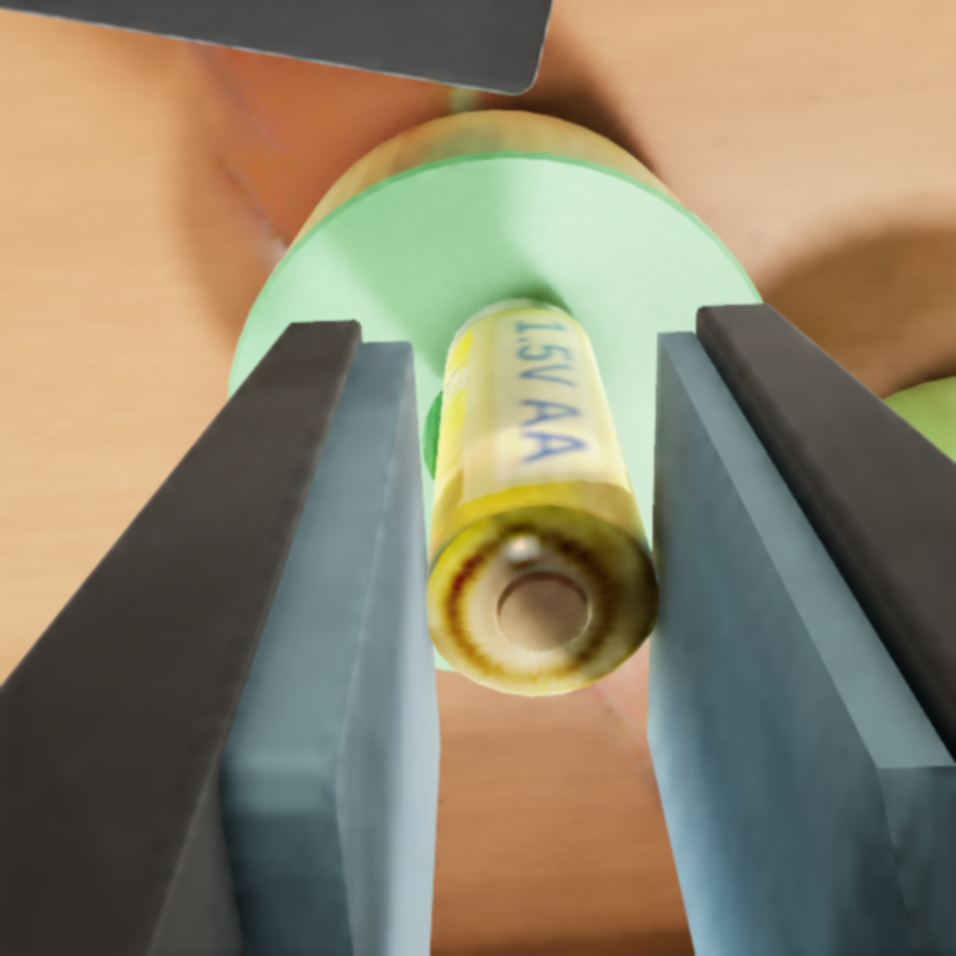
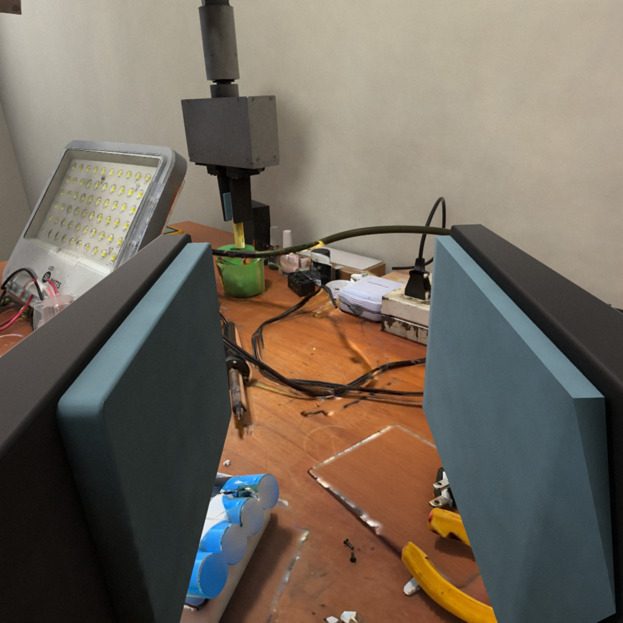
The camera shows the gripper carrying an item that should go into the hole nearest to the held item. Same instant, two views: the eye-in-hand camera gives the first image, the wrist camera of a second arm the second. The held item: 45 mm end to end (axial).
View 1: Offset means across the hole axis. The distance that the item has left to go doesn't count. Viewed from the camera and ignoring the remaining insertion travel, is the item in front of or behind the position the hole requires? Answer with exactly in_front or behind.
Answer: in_front
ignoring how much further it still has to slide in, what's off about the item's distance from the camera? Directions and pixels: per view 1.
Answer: it's too close
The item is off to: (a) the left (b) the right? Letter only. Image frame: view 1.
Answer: b
